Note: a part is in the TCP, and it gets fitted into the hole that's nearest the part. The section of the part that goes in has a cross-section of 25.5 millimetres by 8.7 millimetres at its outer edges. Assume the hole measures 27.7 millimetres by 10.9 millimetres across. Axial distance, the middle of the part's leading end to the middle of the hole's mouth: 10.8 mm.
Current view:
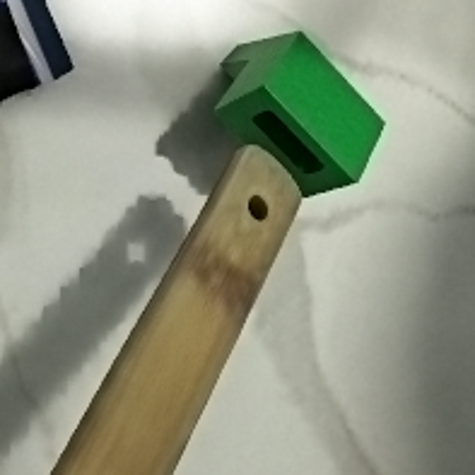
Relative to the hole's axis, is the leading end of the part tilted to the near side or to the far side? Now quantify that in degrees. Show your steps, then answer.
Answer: Leading end at x=272, y=165
50 mm back along its center line: x=201, y=300
If it were straight, that would be at x=190, y=304
The difference has a component of 8.2 px to the near side
At about 1.48 px/mm, that's 8.2 / 1.48 = 5.5 mm
Its tail end leans asin(5.5 / 50) = 6° that way, so its leading end points to the far side
Answer: Far side, 6°
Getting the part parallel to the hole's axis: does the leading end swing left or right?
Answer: Right
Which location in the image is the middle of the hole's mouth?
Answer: x=288, y=143
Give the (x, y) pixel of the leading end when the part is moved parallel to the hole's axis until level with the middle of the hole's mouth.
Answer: x=286, y=141
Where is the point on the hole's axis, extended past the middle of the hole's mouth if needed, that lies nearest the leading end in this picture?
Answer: x=273, y=167
